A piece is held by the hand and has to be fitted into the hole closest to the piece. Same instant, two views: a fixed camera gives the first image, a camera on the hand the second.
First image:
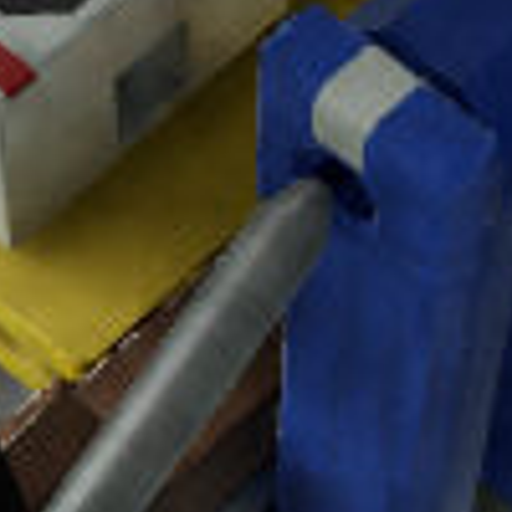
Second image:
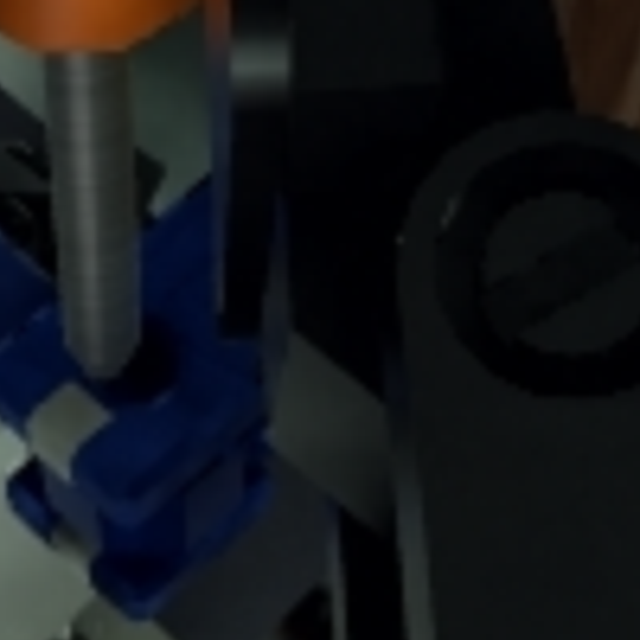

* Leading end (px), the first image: [319, 187]
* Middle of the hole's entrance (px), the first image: [334, 192]
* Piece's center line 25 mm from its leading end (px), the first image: [131, 456]
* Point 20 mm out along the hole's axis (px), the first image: [149, 358]
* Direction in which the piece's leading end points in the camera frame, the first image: [0.56, -0.81, 0.14]
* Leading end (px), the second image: [104, 369]
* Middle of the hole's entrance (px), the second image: [136, 360]
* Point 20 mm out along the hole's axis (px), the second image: [126, 220]
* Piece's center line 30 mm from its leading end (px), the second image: [86, 64]
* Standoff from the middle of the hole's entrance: 2.1 mm
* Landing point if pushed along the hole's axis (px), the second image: [105, 382]
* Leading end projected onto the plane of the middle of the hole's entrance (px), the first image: [339, 170]

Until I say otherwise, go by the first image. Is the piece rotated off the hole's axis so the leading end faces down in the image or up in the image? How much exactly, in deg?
Up, 13°

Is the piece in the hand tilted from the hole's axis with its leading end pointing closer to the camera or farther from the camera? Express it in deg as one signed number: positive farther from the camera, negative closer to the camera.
-5

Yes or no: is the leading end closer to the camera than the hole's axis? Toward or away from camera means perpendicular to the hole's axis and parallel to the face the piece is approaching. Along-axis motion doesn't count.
Yes

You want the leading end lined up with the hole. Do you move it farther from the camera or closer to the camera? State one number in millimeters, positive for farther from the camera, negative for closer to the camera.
3.0

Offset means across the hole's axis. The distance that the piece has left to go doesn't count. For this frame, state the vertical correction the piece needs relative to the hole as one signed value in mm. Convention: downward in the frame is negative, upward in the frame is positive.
-1.0 mm

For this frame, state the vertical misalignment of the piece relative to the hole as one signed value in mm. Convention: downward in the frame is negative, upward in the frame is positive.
+1.0 mm

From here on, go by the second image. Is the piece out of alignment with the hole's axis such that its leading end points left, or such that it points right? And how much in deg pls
Left, 1°

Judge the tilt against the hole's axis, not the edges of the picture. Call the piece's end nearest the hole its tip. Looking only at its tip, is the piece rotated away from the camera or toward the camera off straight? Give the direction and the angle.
Toward the camera, 14°

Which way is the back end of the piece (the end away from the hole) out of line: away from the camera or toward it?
Away from the camera
